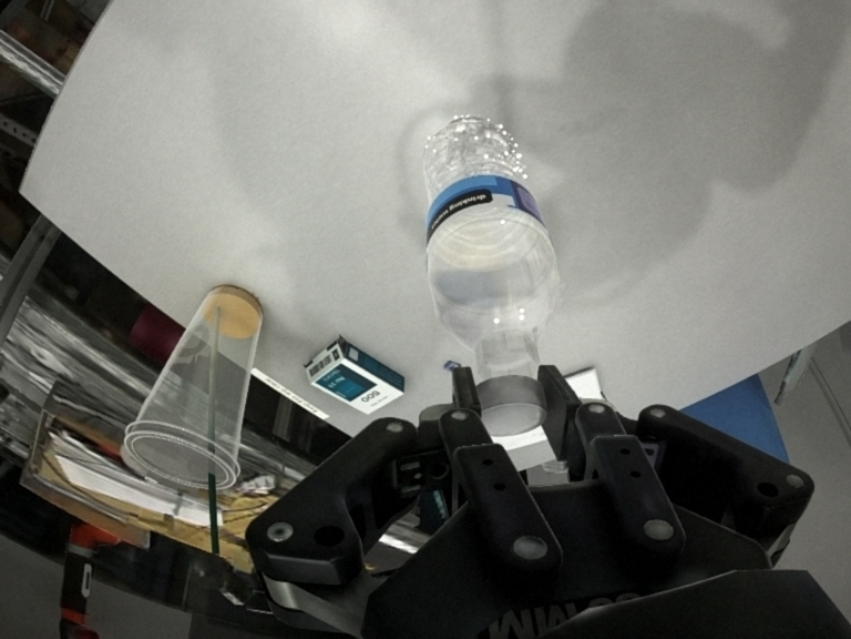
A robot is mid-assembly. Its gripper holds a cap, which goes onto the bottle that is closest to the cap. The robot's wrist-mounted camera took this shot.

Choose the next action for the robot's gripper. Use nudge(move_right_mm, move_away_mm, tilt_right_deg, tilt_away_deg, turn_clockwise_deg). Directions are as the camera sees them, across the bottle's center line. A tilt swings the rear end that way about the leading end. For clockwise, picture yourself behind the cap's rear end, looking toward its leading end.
nudge(2.7, -6.3, 1, -6, 0)
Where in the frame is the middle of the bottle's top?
x=509, y=368
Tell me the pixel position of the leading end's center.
x=505, y=393
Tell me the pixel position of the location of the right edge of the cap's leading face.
x=543, y=388
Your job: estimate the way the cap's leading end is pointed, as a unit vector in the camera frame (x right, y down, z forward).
[-0.01, -0.78, 0.62]
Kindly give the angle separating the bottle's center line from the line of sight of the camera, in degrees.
53
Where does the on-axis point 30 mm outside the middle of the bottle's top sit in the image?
x=519, y=437
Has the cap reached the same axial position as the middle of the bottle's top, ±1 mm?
no
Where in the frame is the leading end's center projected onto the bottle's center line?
x=511, y=383
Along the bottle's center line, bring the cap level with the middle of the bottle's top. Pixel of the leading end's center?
x=503, y=379
